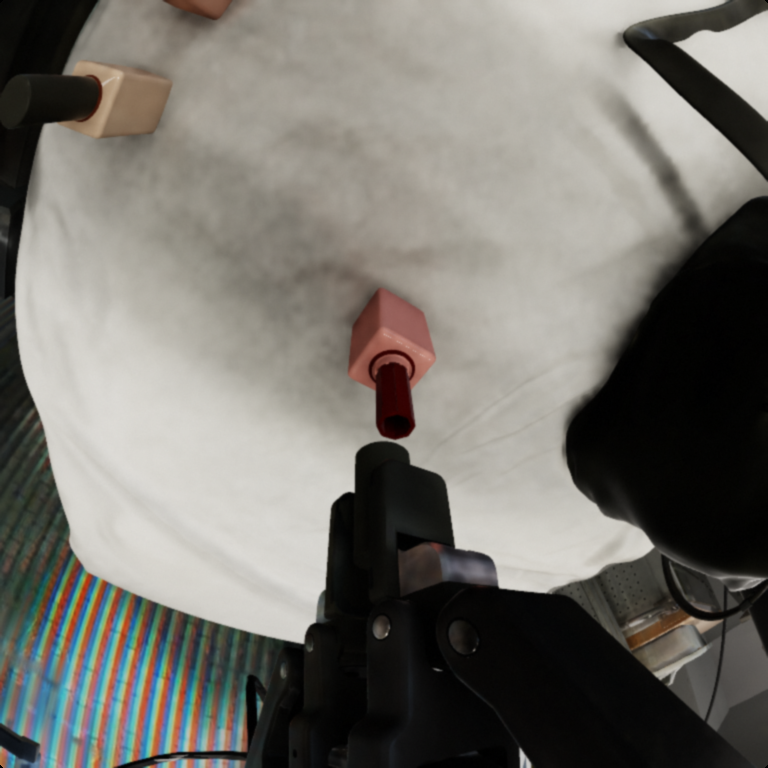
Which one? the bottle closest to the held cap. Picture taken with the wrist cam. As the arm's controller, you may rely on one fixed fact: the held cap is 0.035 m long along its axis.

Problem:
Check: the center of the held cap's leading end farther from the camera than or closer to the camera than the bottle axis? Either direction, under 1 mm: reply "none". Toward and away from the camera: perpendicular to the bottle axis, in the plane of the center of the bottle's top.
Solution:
farther

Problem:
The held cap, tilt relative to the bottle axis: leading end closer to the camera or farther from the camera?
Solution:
closer

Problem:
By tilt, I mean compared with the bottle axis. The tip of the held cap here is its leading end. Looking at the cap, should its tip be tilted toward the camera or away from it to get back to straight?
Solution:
away
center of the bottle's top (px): [395, 426]
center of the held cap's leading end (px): [382, 457]
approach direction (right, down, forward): [-0.02, -0.59, 0.81]
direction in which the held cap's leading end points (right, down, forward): [-0.03, -0.66, 0.75]
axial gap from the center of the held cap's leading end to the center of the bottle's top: 10 mm
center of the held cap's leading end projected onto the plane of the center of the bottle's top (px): [381, 435]
